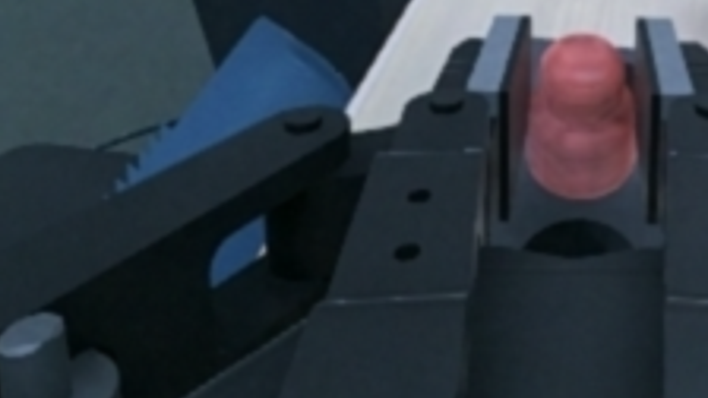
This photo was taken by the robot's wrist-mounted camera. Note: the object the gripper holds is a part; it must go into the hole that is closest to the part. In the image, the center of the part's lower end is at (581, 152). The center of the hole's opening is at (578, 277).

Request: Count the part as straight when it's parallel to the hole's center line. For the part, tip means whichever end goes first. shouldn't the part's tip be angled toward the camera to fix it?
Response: yes

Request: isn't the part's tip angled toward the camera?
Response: no

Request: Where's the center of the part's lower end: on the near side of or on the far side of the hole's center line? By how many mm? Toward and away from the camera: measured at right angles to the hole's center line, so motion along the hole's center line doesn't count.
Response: far side, 11 mm

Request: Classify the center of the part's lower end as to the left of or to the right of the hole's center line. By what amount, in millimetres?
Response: 0 mm

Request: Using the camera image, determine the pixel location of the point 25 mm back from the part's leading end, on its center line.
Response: (582, 70)

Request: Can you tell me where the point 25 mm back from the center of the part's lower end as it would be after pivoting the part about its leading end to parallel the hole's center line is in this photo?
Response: (582, 64)

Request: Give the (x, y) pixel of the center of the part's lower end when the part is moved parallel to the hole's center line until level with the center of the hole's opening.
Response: (580, 232)
